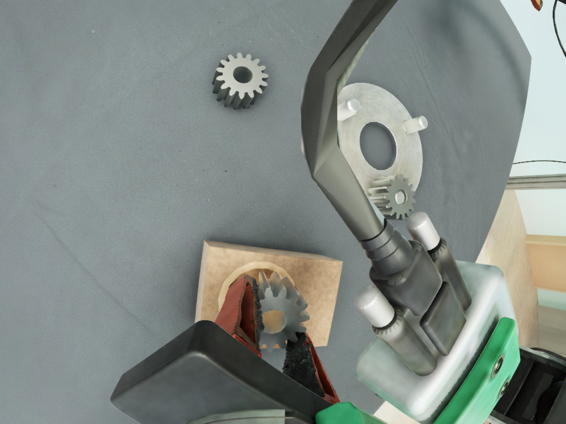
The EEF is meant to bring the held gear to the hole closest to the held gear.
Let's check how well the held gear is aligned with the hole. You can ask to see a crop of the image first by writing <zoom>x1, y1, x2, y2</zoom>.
<zoom>200, 230, 350, 380</zoom>
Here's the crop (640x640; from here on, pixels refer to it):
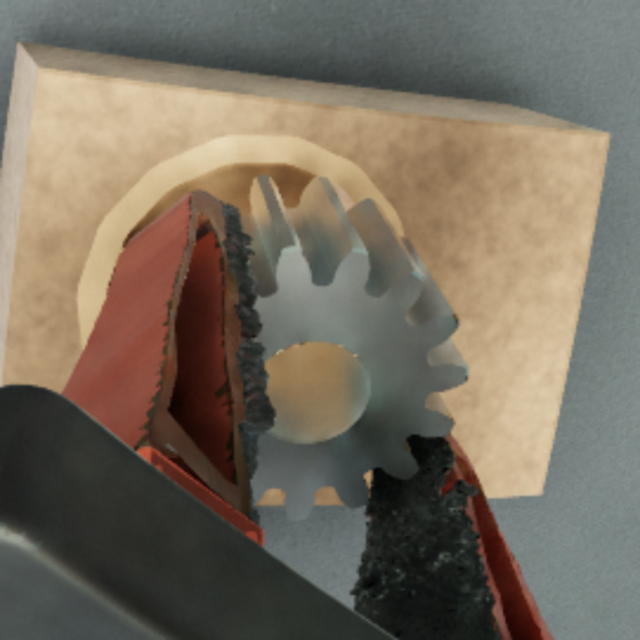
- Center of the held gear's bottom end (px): (280, 305)
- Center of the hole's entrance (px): (252, 304)
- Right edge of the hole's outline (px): (389, 289)
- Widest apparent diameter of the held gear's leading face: 284 px
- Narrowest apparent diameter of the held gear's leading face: 246 px
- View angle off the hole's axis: 24°
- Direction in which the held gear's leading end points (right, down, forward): [-0.21, -0.15, 0.97]
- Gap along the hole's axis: 16.3 mm
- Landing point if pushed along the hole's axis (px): (249, 274)
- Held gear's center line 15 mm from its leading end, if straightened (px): (313, 338)
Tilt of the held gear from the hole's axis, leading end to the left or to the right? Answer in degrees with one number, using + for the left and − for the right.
-9
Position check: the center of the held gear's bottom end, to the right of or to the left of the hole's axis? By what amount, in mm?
0.3 mm left
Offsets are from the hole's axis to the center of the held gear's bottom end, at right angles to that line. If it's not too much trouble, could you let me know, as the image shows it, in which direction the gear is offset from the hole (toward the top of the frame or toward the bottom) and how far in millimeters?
Toward the top of the frame, 5.3 mm
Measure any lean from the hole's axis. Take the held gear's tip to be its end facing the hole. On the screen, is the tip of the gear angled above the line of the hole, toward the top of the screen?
Yes
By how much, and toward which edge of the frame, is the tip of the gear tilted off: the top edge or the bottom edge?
9° toward the top edge
